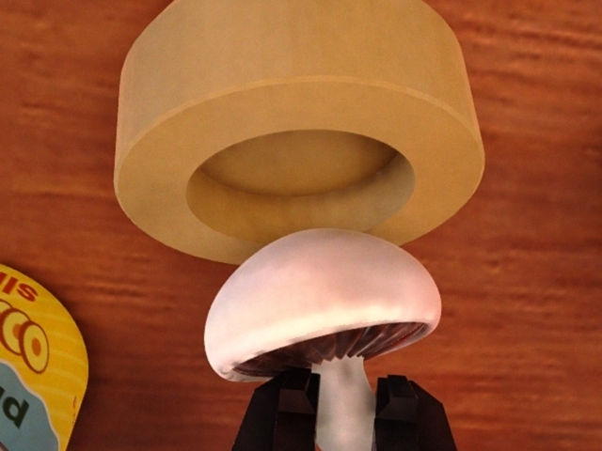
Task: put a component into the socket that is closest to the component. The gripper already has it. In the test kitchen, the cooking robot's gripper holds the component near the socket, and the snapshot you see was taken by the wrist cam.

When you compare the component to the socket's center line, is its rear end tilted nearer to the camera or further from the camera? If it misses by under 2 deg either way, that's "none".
further

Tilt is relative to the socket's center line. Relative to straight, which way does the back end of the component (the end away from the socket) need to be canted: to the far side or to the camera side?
Camera side

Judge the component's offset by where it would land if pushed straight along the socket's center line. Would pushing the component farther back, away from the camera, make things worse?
Yes

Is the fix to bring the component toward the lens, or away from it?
Toward the lens, 13 mm.

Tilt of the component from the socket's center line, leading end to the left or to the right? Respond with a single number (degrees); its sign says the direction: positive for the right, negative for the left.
-8.6

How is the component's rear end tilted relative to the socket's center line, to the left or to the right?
right

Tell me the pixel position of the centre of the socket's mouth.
(301, 195)

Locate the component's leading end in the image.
(301, 235)

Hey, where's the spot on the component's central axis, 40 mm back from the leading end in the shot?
(350, 439)

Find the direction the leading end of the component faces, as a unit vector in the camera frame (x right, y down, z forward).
[-0.22, -0.91, 0.34]

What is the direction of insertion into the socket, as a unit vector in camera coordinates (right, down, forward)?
[-0.07, -0.89, 0.45]

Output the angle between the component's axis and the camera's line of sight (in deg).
71.0 deg

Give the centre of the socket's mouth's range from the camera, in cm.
12.8 cm

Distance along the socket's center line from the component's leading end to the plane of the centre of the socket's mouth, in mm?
2 mm

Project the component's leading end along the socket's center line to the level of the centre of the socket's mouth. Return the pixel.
(301, 226)
